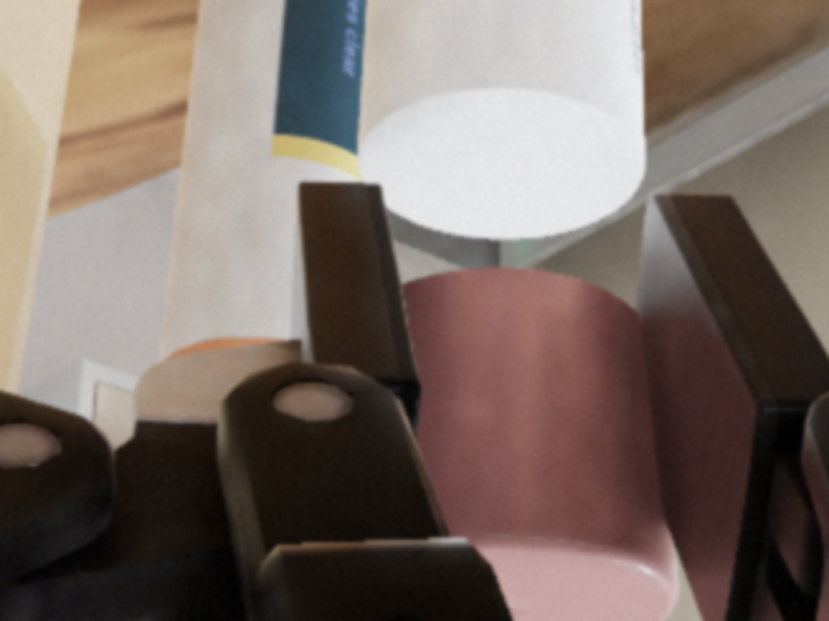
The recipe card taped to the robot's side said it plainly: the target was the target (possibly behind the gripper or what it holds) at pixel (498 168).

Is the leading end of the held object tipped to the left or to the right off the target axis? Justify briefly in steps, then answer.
Leading end at (492, 353)
20 mm back along its center line: (500, 562)
If it were straight, that would be at (488, 569)
The difference has a component of 11.3 px to the right
At about 12.34 px/mm, that's 11.3 / 12.34 = 0.9 mm
Its back end leans asin(0.9 / 20) = 3° that way, so its leading end points to the left
Final answer: Left
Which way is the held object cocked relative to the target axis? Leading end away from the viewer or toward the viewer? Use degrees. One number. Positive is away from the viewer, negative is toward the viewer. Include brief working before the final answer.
If it were straight, the held object would be seen about 63° from end-on
It's seen about 59° from end-on
Its back end leans 63 - 59 = 4° toward the viewer, so its leading end points away from the viewer
Final answer: +4
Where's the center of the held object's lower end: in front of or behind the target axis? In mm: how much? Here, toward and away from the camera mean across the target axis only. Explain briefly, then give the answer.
Leading end at (492, 353), target at (498, 168)
Gap along the axis ≈ 20.9 mm
Pushed straight on, it lands at (496, 152)
Its miss has a component of 15.8 px toward the viewer
Scale that way ≈ 5.7 px/mm
Offset = 15.8 / 5.7 = 2.8 mm
Final answer: In front, 2.8 mm
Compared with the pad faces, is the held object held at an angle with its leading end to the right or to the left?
Right
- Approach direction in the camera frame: [0.11, -0.83, 0.54]
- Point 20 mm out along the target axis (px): (495, 358)
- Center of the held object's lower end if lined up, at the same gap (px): (495, 367)
